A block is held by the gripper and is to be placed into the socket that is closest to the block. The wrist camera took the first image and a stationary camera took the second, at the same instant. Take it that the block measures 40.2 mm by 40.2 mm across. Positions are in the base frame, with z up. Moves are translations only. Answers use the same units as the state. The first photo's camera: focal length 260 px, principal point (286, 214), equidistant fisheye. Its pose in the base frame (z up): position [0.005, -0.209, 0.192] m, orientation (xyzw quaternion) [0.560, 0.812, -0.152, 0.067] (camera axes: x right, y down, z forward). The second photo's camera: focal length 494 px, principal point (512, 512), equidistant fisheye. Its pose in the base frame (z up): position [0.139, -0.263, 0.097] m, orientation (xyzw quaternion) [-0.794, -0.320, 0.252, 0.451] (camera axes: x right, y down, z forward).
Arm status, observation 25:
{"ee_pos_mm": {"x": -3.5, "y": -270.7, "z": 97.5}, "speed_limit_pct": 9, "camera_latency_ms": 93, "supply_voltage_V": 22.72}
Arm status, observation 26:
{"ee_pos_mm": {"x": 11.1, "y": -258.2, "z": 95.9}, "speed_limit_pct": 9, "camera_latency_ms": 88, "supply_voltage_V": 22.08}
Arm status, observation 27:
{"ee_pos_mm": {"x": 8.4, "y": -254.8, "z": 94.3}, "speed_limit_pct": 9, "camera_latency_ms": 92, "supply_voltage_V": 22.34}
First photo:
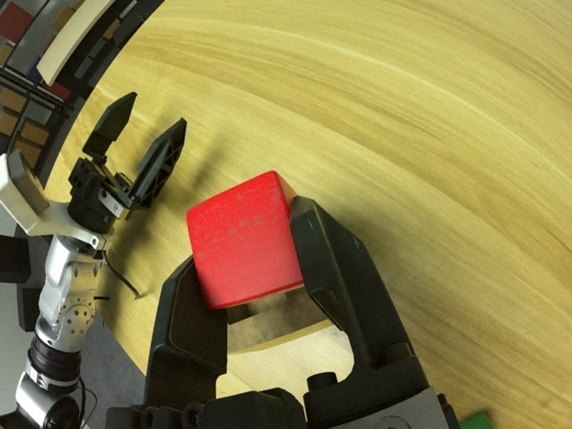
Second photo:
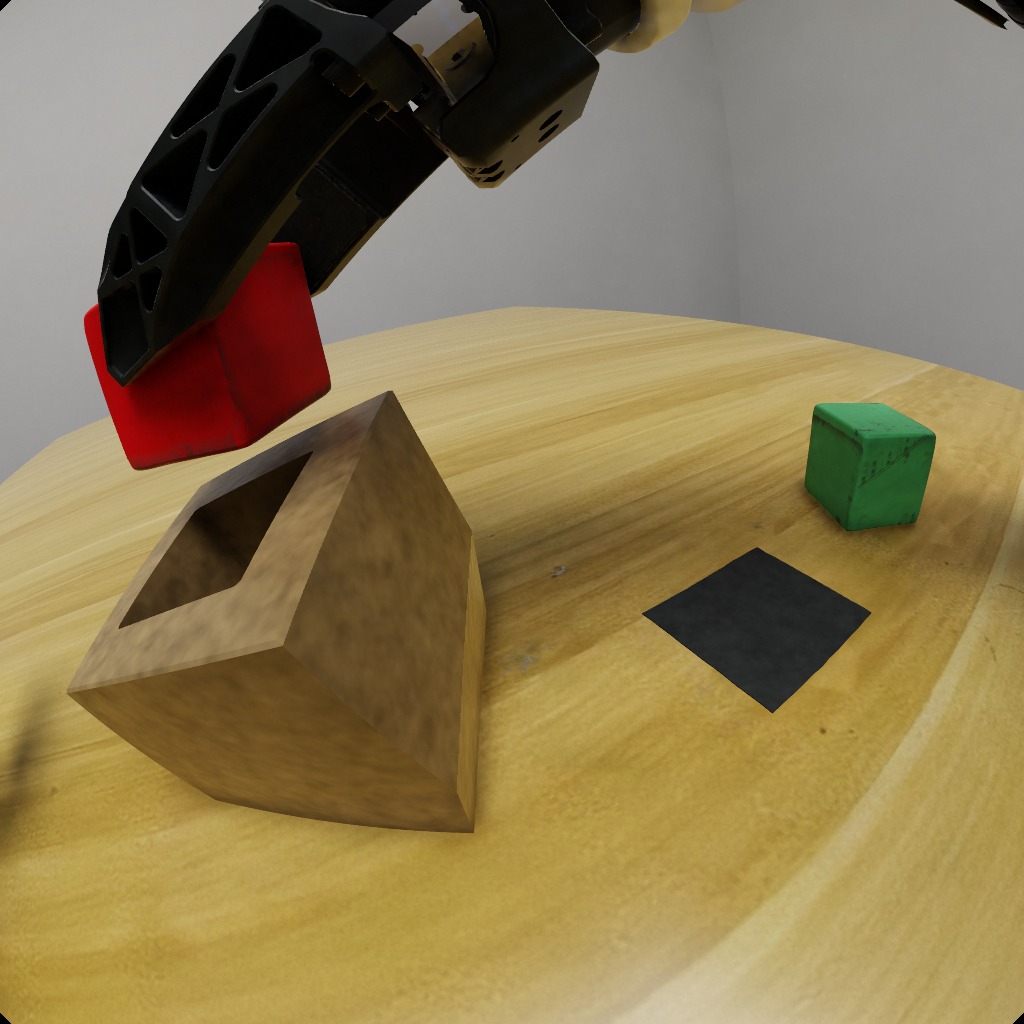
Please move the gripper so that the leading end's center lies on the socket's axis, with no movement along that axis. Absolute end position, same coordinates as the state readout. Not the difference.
{"x": 30.7, "y": -273.1, "z": 90.4}
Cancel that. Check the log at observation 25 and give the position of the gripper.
{"x": -3.5, "y": -270.7, "z": 97.5}
